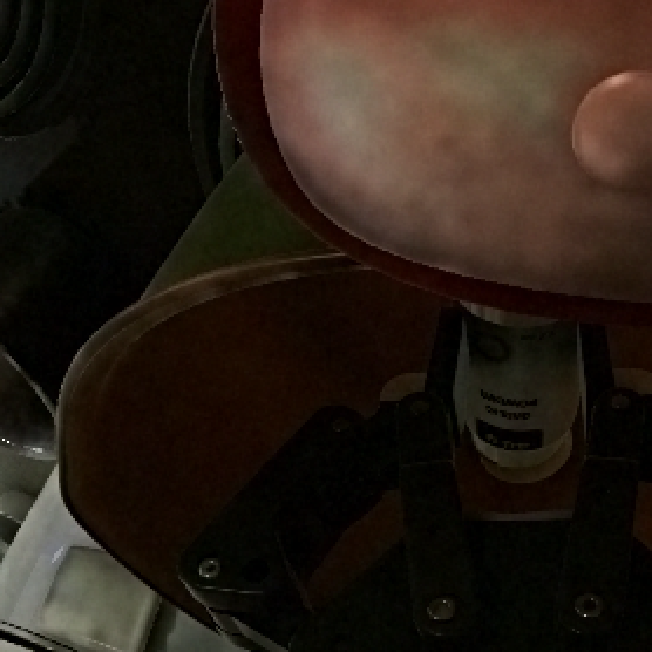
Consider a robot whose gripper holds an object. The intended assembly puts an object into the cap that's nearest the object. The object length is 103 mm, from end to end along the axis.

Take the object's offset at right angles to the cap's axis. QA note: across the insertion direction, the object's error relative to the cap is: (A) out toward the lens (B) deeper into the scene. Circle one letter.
A
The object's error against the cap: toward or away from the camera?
Toward
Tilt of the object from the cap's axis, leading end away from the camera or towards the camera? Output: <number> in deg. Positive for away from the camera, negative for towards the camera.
11
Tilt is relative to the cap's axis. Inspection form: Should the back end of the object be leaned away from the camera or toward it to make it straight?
The back end should be leaned 11° away from the camera.
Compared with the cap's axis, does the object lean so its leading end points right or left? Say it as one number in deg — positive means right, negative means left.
-8
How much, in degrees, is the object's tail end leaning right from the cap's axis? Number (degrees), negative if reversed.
8
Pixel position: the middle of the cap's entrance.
[520, 427]
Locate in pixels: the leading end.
[518, 427]
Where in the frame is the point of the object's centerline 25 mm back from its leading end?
[519, 394]
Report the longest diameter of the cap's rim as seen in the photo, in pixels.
97
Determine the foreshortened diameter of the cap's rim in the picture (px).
73
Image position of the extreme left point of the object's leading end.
[473, 435]
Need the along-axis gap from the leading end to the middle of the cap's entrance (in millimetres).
6.6
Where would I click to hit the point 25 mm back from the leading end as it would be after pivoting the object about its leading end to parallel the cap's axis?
[507, 386]
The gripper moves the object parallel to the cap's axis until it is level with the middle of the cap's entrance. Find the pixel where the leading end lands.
[521, 437]
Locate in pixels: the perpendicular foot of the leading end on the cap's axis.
[517, 417]
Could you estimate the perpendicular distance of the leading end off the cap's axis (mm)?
5.4
